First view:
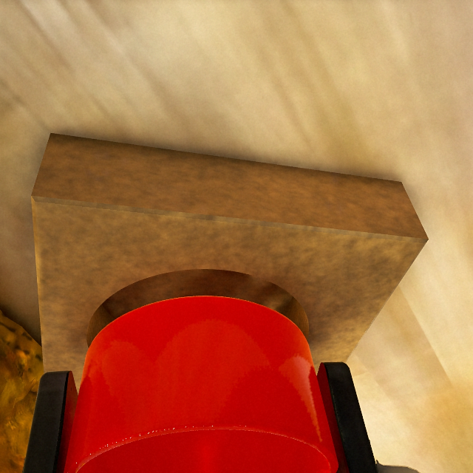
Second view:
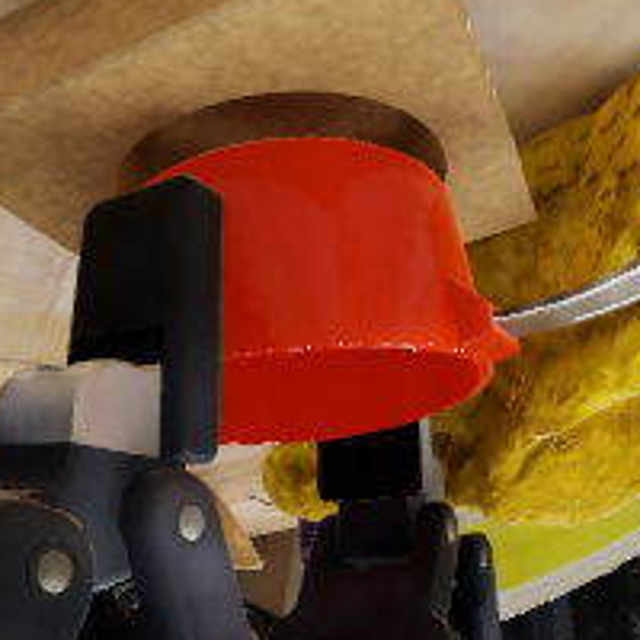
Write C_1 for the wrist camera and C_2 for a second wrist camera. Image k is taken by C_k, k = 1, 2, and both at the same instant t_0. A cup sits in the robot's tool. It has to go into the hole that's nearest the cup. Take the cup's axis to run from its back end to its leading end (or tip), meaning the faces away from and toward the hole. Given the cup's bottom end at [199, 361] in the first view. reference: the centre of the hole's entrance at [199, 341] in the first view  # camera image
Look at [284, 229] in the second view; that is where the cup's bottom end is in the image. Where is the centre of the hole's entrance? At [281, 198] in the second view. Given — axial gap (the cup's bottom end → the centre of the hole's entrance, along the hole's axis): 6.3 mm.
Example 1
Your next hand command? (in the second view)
It's lined up and straight, so guide it straight in.
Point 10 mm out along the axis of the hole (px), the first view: [200, 373]
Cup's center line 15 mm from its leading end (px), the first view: [201, 412]
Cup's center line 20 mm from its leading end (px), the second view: [293, 333]
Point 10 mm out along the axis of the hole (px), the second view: [285, 246]
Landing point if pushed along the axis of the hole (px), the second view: [281, 199]
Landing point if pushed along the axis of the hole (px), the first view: [198, 341]
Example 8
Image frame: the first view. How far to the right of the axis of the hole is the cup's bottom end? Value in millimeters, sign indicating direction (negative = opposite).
-0.3
